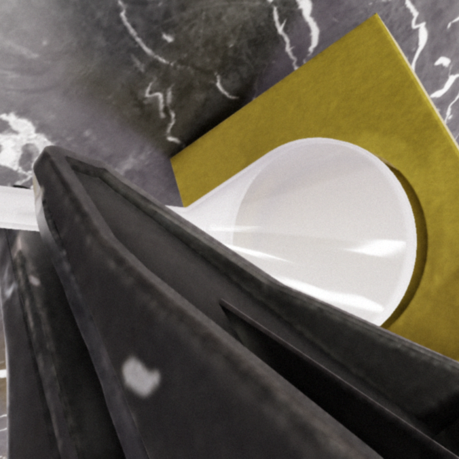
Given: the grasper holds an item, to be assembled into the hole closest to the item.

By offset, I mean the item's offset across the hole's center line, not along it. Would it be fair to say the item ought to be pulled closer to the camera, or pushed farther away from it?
pulled

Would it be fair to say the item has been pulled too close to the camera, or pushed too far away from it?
pushed

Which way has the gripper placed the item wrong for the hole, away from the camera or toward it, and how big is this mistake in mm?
Away from the camera, 1 mm.

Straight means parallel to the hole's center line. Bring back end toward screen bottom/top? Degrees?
Toward screen top, 7°

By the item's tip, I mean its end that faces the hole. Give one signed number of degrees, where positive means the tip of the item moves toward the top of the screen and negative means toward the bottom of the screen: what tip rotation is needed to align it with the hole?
-7

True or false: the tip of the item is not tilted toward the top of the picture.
False
